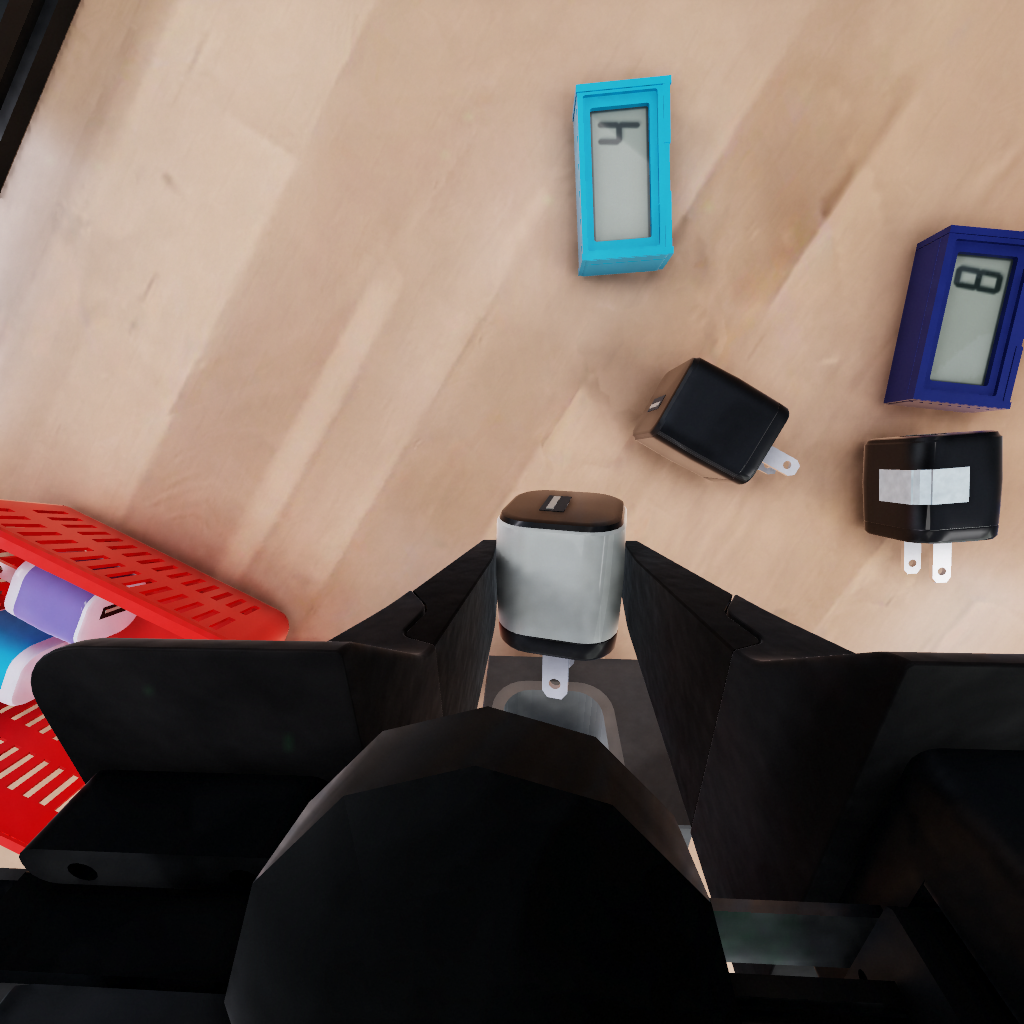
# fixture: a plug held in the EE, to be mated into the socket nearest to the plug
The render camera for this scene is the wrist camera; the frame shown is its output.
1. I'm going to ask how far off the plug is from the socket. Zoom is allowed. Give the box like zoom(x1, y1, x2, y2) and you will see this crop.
zoom(330, 400, 830, 900)
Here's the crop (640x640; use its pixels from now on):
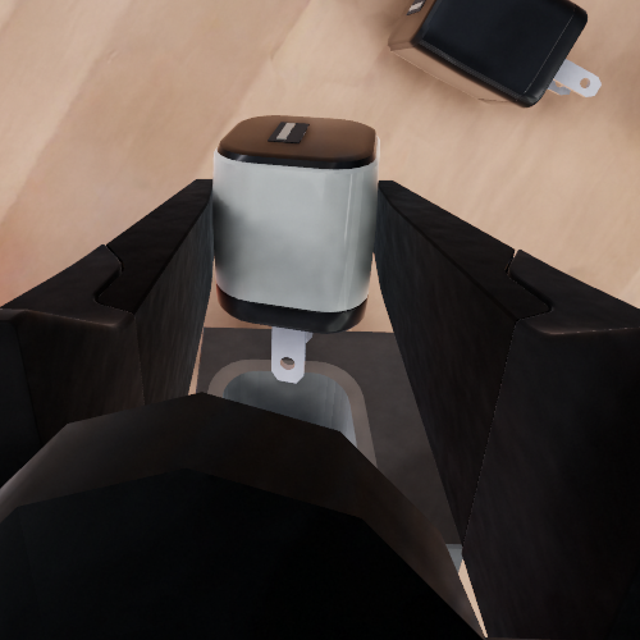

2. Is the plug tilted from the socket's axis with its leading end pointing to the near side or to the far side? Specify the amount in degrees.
10° to the near side

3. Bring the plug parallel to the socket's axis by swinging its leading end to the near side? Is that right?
No

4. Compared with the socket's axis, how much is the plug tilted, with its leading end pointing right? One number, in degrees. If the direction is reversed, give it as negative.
1

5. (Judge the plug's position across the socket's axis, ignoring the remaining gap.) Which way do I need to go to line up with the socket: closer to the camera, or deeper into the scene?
Deeper into the scene.

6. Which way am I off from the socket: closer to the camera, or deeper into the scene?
Closer to the camera.

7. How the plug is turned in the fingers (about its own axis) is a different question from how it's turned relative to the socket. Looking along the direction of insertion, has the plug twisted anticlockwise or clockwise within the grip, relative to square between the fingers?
clockwise

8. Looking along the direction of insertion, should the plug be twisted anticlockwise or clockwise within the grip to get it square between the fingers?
anticlockwise

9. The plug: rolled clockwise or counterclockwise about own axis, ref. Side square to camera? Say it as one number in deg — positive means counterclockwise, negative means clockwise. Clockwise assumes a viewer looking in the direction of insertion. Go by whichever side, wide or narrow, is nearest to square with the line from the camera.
-8
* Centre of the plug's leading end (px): (292, 359)
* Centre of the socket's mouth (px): (286, 426)
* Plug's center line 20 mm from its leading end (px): (295, 273)
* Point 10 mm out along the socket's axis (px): (288, 397)
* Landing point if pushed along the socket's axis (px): (287, 448)
